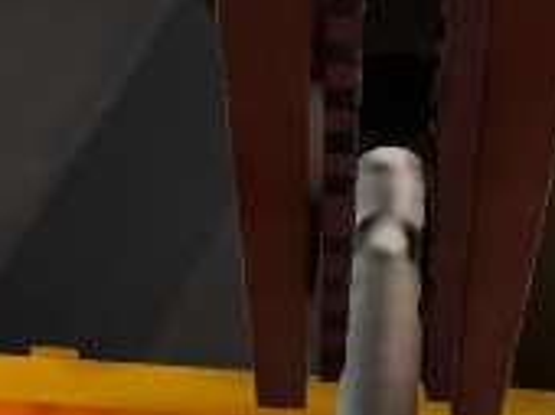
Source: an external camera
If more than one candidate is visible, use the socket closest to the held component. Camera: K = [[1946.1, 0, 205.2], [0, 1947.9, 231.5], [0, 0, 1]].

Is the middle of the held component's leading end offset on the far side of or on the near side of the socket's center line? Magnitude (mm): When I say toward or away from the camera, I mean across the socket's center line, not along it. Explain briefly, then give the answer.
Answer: Leading end at (390, 171), socket at (394, 96)
Gap along the axis ≈ 5.2 mm
Pushed straight in, it lands at (392, 133)
Its miss has a component of 36.7 px to the far side
Scale that way ≈ 8.67 px/mm
Offset = 36.7 / 8.67 = 4.2 mm
Answer: Far side, 4.2 mm
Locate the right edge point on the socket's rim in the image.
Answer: (452, 99)
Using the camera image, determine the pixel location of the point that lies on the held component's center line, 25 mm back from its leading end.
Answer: (378, 381)
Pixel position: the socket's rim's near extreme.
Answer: (396, 51)
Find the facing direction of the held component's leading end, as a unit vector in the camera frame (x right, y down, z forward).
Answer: [0.10, -0.68, 0.72]
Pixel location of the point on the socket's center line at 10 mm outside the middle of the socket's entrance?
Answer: (391, 171)
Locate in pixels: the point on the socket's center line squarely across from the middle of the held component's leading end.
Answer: (393, 134)
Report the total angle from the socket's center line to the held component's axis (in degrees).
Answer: 0°
